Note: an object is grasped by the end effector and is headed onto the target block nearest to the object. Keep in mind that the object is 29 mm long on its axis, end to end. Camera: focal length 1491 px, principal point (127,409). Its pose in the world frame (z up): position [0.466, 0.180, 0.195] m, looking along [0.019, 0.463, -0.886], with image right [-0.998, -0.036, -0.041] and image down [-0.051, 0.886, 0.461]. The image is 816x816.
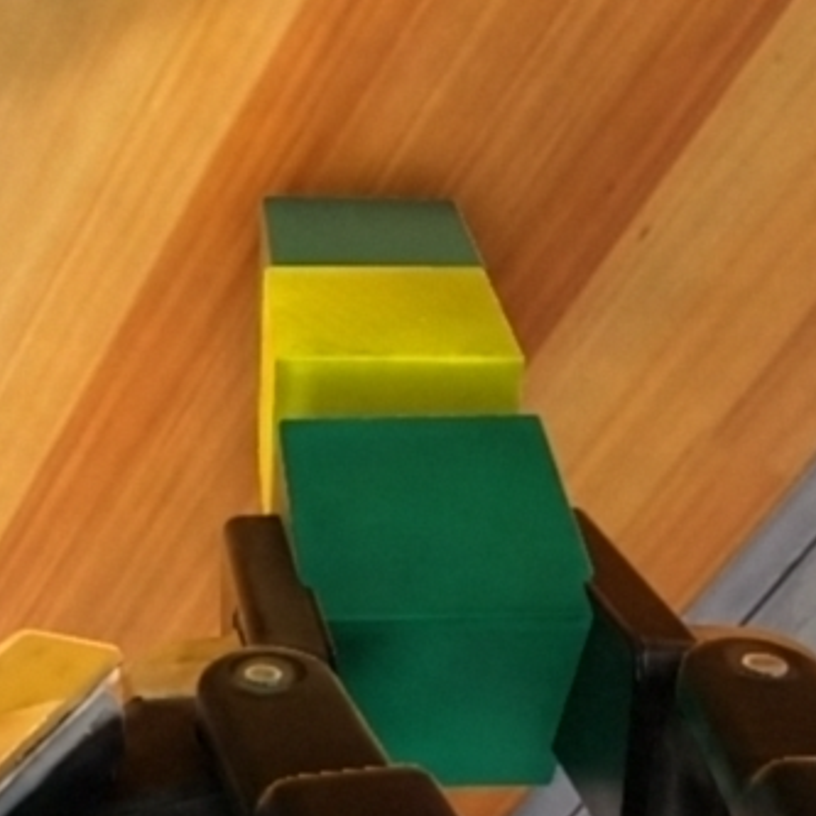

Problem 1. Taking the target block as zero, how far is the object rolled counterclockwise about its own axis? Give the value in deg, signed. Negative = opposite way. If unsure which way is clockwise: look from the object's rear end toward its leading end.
-1
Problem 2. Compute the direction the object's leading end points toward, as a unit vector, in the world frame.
[0.07, -0.25, -0.97]
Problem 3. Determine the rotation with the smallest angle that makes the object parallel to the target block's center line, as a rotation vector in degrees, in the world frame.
[15, 4, 0]
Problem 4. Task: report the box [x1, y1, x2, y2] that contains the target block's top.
[266, 358, 528, 571]
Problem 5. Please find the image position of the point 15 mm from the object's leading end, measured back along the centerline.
(415,604)
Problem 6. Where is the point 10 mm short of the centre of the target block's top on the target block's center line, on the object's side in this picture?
(402,511)
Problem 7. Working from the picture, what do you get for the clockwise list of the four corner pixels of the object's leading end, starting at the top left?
(277,415), (541,410), (498,585), (262,590)
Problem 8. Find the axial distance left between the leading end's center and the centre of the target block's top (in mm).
7.5
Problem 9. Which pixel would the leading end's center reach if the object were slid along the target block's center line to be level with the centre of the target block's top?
(387,473)
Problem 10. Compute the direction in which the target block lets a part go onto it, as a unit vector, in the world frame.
[0.00, 0.00, -1.00]
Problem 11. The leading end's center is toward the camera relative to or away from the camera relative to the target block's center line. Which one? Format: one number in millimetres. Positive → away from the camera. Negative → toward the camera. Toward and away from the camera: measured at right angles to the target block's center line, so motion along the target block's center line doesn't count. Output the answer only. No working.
0.5
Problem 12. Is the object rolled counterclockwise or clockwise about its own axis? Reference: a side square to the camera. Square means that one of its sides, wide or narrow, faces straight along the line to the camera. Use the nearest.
Clockwise
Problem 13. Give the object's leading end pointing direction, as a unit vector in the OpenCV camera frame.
[-0.02, -0.67, 0.74]
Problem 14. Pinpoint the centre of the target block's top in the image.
(392,468)
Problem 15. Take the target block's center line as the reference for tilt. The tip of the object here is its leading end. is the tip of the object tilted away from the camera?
no
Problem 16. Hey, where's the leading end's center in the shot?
(394,505)
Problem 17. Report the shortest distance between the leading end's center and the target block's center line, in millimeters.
0.9
